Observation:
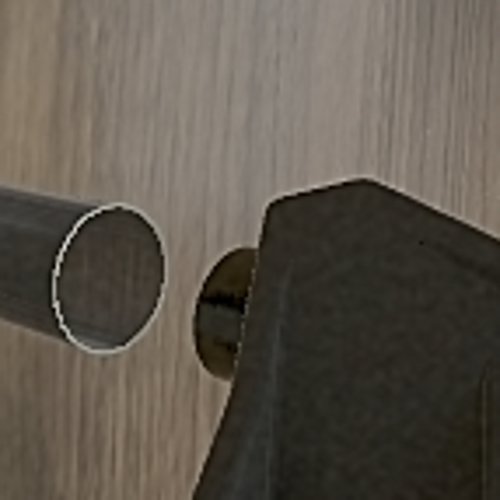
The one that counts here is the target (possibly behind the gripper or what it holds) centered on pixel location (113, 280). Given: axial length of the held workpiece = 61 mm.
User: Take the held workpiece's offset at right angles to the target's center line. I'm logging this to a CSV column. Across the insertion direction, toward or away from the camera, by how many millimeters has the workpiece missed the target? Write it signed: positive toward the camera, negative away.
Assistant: -4.2
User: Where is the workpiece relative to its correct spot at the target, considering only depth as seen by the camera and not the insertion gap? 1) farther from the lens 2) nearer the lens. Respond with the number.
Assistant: 1
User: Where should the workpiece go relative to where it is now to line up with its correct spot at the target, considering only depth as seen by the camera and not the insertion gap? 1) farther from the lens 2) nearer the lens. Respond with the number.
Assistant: 2
